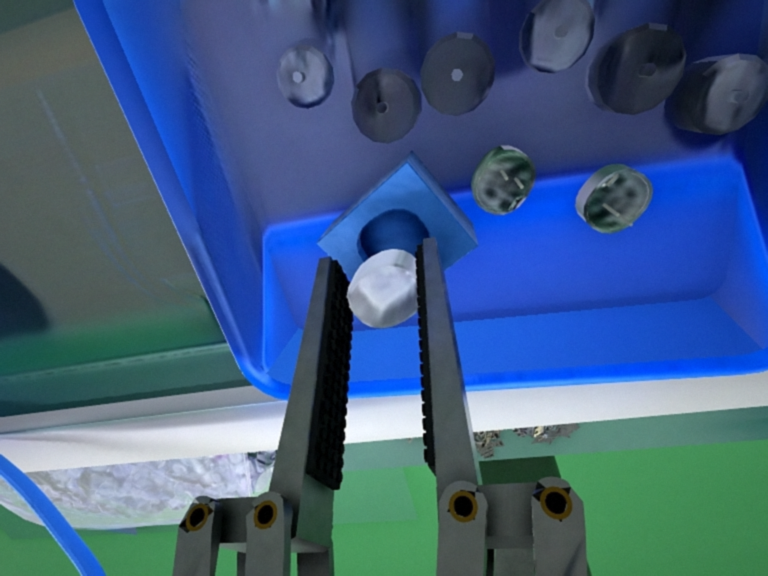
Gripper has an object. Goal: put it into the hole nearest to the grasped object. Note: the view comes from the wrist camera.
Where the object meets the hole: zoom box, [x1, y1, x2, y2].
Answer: [310, 180, 490, 360]
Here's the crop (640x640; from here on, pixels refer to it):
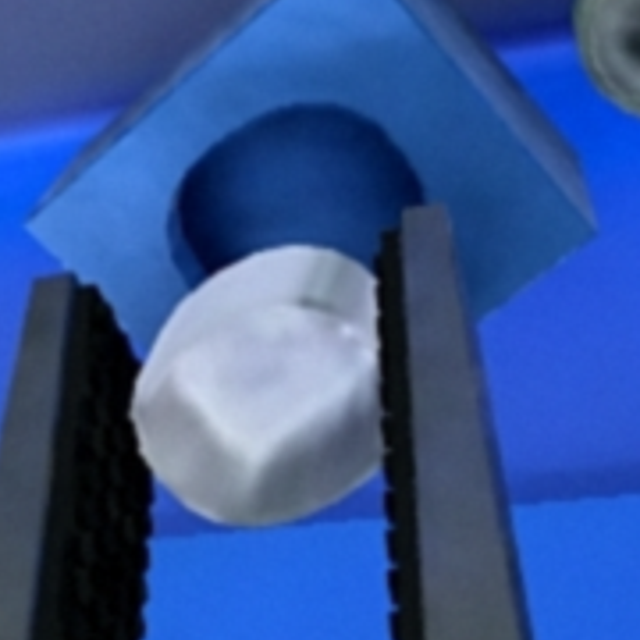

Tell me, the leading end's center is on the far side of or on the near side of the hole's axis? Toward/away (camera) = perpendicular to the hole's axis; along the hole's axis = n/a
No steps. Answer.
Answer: Far side

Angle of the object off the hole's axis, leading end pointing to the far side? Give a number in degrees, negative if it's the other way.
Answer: -0.4

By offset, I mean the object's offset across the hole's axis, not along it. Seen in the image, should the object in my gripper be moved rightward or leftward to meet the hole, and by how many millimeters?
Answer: Leftward, 3 mm

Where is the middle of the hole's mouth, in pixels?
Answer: (294, 224)

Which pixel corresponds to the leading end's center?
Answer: (283, 357)

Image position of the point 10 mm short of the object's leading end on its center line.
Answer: (271, 397)

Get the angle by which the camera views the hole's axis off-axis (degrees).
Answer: 20.2 degrees

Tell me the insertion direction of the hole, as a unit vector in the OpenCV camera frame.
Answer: [0.12, -0.43, 0.90]

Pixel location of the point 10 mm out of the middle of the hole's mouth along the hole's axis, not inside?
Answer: (285, 255)

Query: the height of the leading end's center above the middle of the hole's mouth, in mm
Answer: 15 mm

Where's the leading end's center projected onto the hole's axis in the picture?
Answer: (280, 270)

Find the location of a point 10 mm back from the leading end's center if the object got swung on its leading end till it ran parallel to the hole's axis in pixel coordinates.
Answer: (272, 397)

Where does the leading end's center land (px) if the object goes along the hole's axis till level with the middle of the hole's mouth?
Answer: (296, 306)
